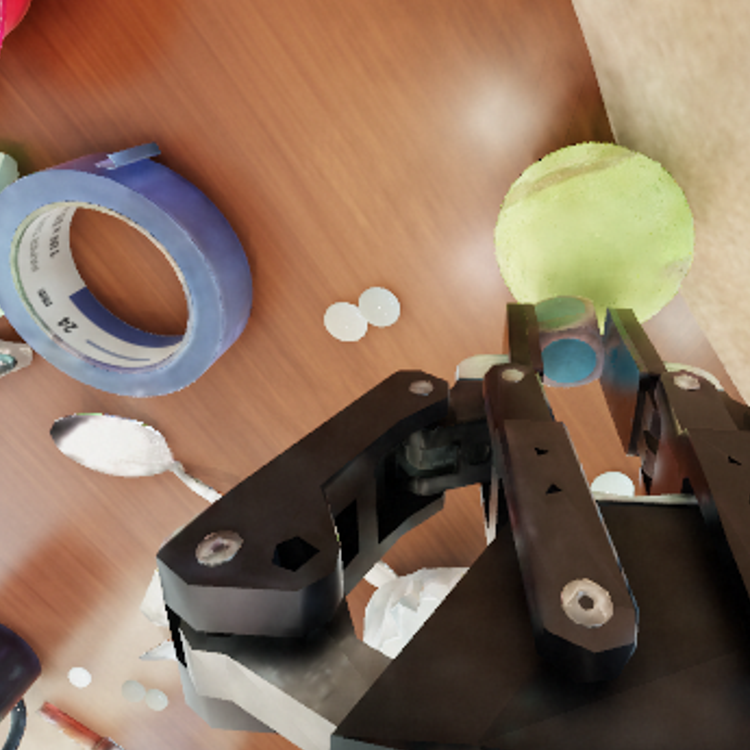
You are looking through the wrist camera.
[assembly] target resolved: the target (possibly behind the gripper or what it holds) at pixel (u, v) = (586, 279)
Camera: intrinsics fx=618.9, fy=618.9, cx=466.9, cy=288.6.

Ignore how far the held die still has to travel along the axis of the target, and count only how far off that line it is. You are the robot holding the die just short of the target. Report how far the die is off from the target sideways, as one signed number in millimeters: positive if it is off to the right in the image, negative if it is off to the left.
-5.3 mm
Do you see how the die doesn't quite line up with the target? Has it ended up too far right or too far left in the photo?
It's ended up too far left.
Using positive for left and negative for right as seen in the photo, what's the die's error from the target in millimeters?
+5.3 mm
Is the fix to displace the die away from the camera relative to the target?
No
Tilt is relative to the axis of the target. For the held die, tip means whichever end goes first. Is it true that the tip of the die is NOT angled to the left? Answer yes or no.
no
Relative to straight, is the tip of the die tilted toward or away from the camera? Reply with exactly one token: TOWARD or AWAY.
AWAY
